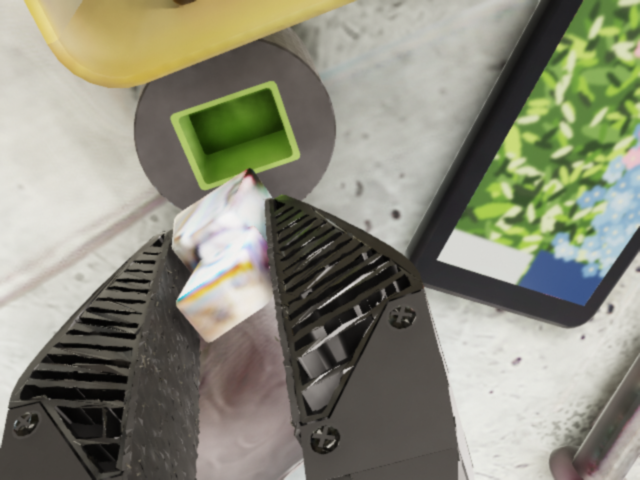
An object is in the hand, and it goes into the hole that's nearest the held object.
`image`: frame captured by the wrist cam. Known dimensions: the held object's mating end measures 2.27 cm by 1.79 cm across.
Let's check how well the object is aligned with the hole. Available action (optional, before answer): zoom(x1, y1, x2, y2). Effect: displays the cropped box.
zoom(40, 110, 410, 480)
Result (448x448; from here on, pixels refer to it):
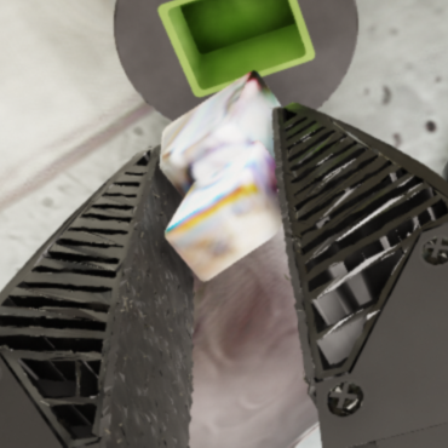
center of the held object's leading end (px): [233, 132]
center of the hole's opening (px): [238, 33]
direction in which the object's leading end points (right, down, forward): [-0.16, -0.38, 0.91]
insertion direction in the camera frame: [-0.14, -0.50, 0.86]
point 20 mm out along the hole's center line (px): [243, 71]
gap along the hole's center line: 22.0 mm
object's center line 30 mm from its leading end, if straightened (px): [240, 214]
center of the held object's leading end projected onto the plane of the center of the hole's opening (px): [229, 85]
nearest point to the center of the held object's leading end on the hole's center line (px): [243, 75]
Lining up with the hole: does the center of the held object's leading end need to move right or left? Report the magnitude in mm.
right, 3.1 mm
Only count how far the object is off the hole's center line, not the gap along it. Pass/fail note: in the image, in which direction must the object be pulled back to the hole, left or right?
Right
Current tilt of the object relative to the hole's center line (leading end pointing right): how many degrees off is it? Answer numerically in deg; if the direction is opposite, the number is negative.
-1
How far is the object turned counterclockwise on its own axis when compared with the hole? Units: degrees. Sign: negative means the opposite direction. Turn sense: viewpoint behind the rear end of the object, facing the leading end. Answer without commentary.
14
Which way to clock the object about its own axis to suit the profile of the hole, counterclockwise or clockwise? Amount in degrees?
clockwise, 14°
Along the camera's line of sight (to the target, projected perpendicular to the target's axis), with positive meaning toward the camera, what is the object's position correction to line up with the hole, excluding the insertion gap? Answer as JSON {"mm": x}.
{"mm": 12.2}
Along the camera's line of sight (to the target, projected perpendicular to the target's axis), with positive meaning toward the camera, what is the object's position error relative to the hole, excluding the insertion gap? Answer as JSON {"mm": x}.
{"mm": -12.2}
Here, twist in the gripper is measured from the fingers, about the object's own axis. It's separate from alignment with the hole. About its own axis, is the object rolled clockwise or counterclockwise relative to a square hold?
counterclockwise
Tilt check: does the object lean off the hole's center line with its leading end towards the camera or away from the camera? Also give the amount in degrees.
away, 7°
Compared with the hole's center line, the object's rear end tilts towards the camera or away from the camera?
towards
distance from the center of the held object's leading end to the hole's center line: 12.6 mm
